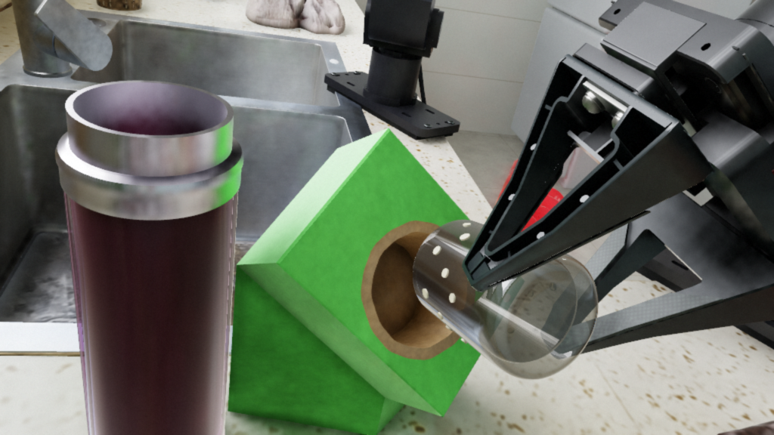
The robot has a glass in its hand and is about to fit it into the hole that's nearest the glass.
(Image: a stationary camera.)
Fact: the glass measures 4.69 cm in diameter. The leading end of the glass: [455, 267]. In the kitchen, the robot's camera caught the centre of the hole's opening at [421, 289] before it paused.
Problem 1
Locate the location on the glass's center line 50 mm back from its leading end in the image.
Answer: [527, 307]
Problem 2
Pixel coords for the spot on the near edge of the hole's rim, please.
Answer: [371, 289]
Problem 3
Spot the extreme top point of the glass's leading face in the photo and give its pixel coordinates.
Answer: [463, 219]
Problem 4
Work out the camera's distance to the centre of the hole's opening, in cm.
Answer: 26.3 cm
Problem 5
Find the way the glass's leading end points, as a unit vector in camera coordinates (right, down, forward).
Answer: [-0.41, -0.21, 0.89]
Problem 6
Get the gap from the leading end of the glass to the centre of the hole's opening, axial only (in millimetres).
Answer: 10.5 mm
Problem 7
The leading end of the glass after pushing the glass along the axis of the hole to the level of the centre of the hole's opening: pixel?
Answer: [440, 267]
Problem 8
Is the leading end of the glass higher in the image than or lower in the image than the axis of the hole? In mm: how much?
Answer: higher, 9.7 mm
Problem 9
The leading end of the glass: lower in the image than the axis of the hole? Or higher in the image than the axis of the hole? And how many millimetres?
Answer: higher, 9.7 mm
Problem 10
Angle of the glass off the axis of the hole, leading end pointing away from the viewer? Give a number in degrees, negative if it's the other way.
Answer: 5
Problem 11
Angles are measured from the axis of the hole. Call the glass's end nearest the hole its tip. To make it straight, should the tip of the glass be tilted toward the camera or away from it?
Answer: The tip should be tilted 5° toward the camera.
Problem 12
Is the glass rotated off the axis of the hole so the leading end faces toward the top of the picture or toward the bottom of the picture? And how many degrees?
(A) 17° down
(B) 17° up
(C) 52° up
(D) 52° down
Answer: B
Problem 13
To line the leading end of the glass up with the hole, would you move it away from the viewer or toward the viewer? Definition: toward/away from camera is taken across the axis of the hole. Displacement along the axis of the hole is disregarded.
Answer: toward
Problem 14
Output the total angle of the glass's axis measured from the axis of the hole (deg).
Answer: 18°
